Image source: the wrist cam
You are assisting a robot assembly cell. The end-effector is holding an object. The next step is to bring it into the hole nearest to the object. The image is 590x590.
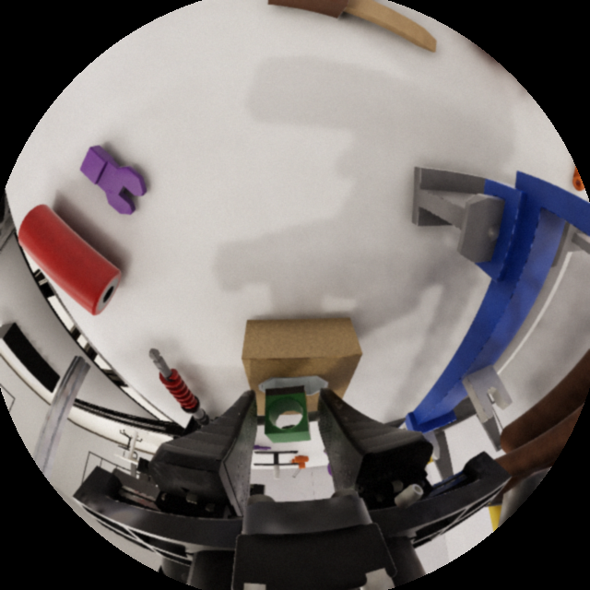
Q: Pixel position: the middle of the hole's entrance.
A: [293, 387]
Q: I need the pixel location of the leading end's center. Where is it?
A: [287, 394]
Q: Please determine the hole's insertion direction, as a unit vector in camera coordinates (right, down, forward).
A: [-0.06, -0.60, 0.80]
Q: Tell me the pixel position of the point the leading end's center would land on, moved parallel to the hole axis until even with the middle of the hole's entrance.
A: [287, 389]
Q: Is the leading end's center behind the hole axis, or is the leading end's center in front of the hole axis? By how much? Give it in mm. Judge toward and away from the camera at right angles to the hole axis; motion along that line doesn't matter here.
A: 2.3 mm behind
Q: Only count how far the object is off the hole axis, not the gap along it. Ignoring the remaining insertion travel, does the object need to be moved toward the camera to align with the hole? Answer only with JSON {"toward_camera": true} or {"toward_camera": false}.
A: {"toward_camera": true}
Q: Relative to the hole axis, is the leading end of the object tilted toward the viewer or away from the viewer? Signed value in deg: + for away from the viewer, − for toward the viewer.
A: 0.6
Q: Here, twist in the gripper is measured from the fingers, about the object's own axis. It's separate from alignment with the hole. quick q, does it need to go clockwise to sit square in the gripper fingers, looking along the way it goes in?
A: yes
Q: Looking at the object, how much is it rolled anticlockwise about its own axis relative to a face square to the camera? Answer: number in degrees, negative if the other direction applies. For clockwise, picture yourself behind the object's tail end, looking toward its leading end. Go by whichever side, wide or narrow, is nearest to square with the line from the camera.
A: 7.7
